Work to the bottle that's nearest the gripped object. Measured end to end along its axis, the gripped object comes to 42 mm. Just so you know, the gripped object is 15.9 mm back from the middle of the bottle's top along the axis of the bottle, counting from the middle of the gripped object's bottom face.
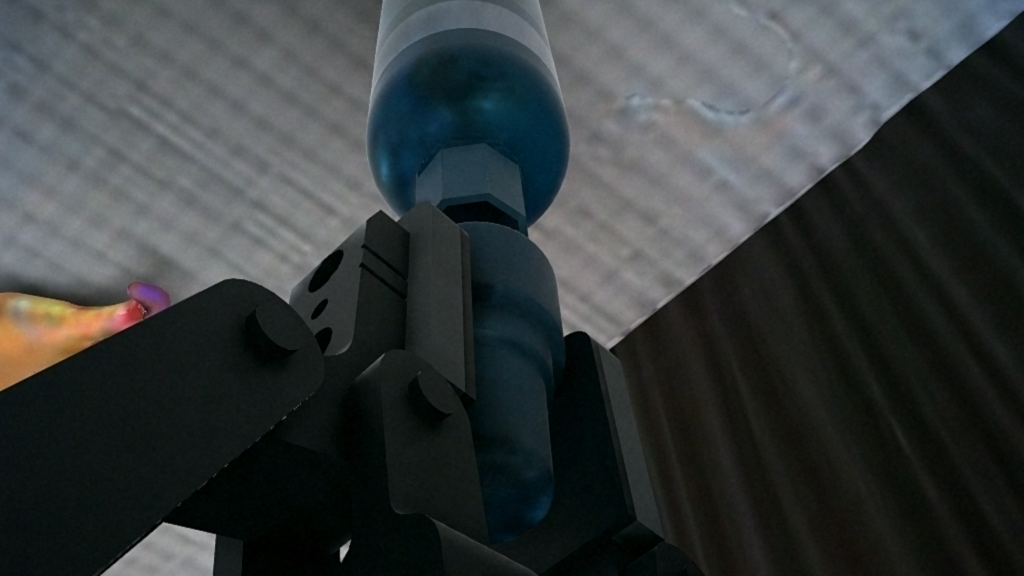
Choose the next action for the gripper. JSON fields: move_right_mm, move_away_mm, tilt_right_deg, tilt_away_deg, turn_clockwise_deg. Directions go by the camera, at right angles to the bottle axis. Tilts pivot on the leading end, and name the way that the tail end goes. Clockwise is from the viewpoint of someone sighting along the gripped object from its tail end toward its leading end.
{"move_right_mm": 0.1, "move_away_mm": 1.5, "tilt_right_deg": 1, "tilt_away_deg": -2, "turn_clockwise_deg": 0}

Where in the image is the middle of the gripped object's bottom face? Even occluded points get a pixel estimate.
(476,291)

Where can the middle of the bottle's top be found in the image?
(473,243)

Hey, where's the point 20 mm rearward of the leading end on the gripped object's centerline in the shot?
(479,380)

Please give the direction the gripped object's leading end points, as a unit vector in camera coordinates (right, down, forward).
[-0.05, -0.58, 0.81]

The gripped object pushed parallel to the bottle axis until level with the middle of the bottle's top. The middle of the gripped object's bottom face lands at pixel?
(473,235)

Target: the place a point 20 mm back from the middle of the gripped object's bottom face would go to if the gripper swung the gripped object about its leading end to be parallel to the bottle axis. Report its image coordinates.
(481,376)

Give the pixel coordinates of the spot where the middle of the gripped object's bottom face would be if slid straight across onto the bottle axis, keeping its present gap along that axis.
(477,299)
